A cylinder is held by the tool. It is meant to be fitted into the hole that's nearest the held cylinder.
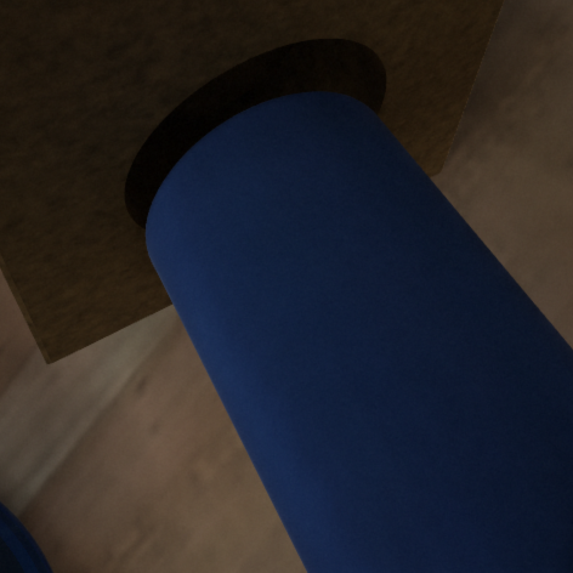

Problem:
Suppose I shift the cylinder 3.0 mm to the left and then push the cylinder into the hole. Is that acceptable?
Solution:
Not yet. That move goes the wrong way. Tilt the cylinder's back end 10 degrees away from the viewer, pivoting on its leading end. Shift the cylinder 3.0 mm to the right. Then push it straight in.

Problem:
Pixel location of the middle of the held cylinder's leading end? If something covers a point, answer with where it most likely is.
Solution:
[271, 191]

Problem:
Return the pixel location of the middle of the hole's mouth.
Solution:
[265, 144]

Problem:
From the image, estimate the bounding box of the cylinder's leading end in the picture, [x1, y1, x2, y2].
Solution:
[142, 87, 382, 282]

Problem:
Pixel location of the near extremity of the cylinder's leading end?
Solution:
[222, 117]

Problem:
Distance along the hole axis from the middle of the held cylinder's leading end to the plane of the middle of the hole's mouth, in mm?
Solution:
7.2 mm

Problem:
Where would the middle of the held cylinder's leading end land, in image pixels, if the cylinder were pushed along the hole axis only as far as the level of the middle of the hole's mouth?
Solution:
[248, 155]

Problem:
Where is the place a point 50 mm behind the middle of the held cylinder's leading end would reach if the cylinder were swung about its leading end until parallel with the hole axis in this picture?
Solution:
[468, 501]
